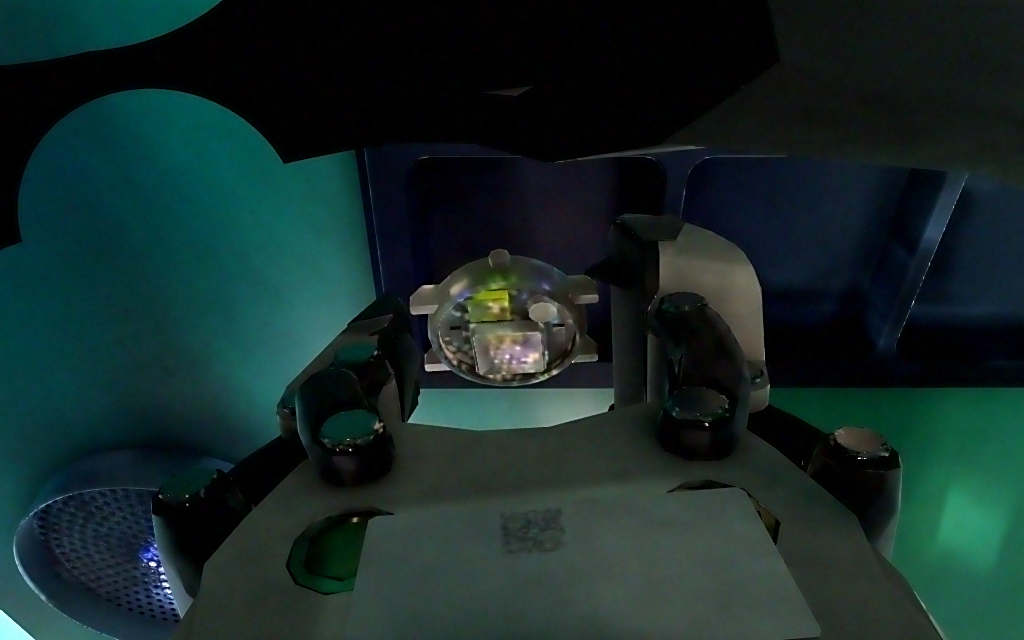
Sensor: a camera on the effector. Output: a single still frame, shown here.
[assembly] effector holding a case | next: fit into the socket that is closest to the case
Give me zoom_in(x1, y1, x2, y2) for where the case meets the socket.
zoom_in(280, 10, 780, 510)
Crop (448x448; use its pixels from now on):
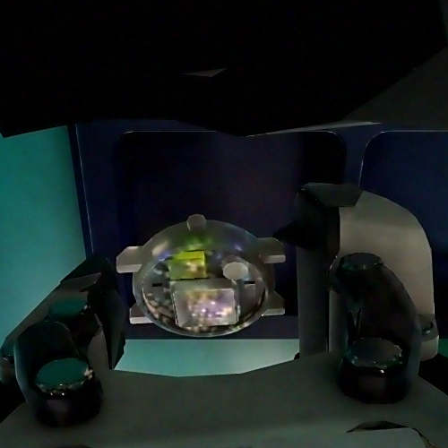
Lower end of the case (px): (203, 267)
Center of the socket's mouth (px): (227, 232)
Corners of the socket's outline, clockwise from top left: (111, 131), (348, 131), (322, 314), (129, 314)
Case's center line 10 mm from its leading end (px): (203, 295)
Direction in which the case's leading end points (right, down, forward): [-0.01, -0.72, 0.69]
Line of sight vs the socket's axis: 34 degrees
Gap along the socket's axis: 17.1 mm
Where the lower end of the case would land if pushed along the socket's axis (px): (203, 232)
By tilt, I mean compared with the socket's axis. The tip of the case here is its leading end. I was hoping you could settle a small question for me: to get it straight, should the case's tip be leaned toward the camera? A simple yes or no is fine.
No
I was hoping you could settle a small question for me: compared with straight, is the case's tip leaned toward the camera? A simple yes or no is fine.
Yes
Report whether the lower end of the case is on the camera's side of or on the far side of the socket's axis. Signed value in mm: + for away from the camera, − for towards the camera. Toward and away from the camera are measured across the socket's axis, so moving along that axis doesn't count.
-0.3
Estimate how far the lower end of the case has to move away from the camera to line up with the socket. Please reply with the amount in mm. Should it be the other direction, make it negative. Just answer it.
0.3
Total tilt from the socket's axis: 8 degrees
